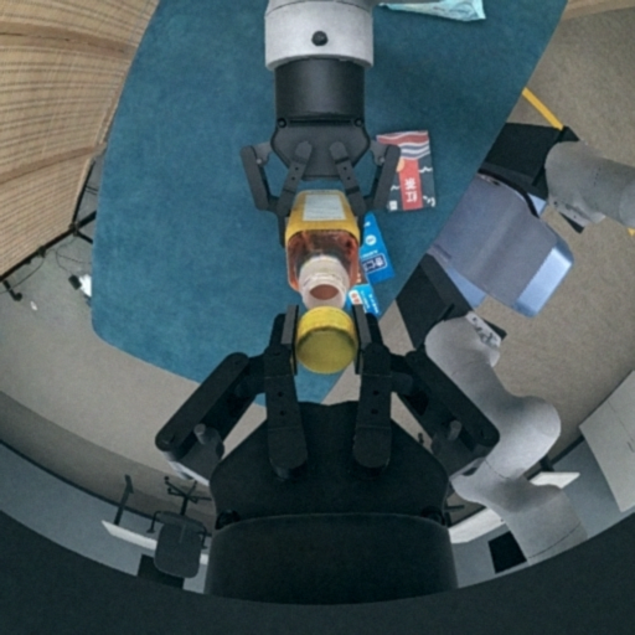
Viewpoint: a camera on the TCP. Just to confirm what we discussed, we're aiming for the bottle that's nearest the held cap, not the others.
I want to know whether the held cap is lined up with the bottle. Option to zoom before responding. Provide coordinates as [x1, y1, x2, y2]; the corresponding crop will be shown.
[260, 250, 390, 380]
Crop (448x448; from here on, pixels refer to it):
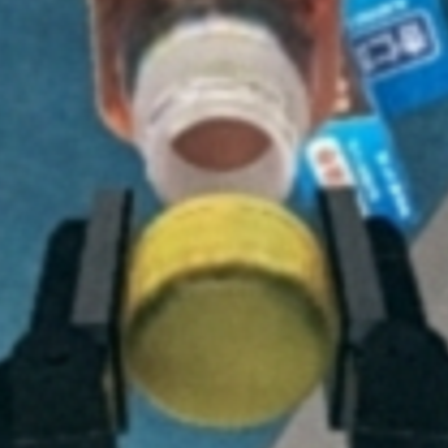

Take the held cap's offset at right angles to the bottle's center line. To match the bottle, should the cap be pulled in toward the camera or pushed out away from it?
Pulled in

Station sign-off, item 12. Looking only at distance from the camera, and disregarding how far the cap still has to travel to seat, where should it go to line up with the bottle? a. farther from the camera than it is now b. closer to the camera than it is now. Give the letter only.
b

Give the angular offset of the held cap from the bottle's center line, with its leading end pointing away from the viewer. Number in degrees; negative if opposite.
-1

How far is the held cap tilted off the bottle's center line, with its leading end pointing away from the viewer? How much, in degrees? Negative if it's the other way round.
-1

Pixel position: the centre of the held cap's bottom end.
x=226, y=271

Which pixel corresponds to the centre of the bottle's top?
x=222, y=171

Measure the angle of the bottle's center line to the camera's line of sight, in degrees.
31°

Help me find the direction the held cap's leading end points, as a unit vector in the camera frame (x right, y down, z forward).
[0.00, -0.57, 0.82]

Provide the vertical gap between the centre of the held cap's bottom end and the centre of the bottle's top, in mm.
20 mm

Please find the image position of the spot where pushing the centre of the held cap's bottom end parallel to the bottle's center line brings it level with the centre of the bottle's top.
x=224, y=204

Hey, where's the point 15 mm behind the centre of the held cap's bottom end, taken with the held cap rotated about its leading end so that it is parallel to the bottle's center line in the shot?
x=228, y=331

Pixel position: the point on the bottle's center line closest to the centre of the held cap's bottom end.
x=225, y=237
